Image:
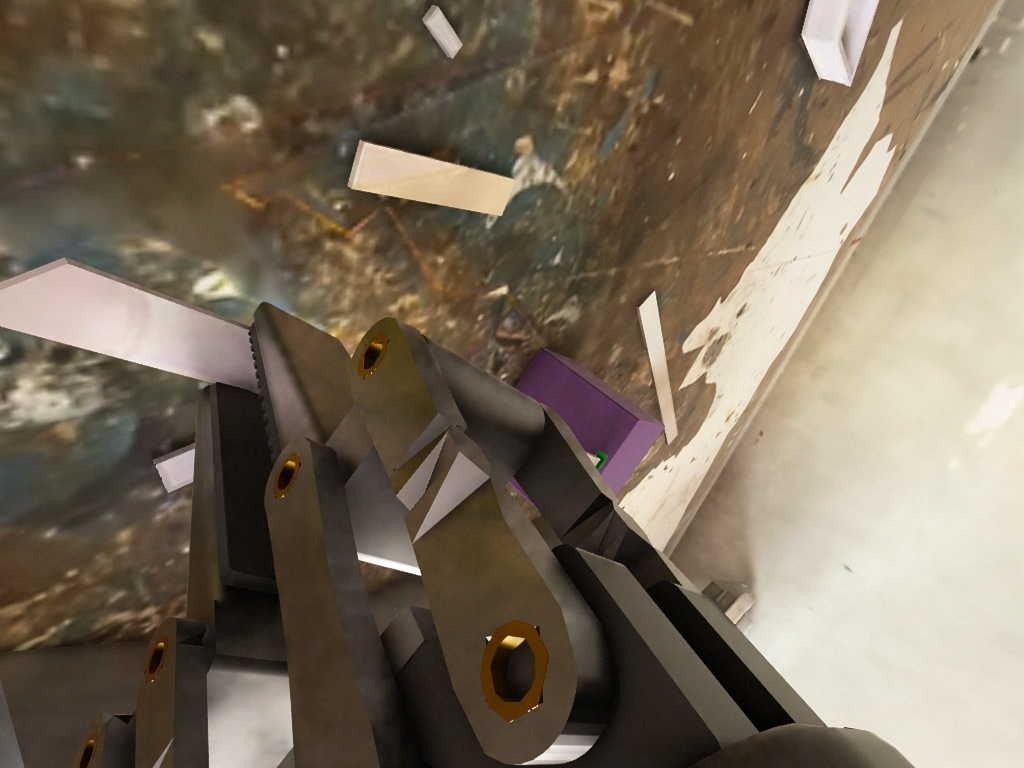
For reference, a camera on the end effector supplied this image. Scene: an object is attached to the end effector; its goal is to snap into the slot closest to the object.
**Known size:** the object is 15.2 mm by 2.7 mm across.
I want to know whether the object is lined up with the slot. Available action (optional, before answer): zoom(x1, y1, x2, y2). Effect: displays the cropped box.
zoom(520, 420, 620, 520)
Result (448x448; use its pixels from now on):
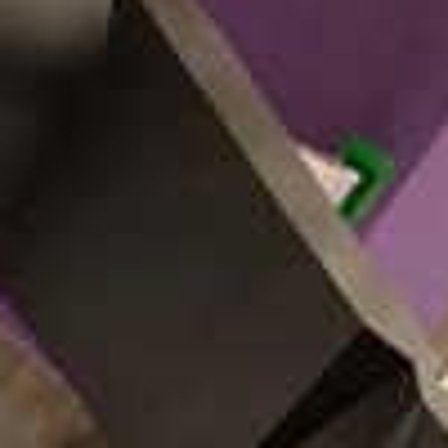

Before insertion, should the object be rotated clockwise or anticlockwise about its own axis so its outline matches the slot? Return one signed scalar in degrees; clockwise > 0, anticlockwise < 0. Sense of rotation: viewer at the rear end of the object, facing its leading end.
-1

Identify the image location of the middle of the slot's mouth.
(323, 222)

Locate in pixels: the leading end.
(312, 219)

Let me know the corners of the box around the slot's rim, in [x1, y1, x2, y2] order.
[267, 149, 380, 294]

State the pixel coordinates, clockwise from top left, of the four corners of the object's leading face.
(344, 161), (360, 175), (281, 277), (265, 263)

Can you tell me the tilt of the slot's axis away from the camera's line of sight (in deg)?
24°

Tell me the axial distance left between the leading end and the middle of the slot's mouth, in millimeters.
2 mm

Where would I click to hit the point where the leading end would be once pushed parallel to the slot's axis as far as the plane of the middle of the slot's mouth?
(319, 219)

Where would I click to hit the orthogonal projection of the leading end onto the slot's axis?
(315, 222)
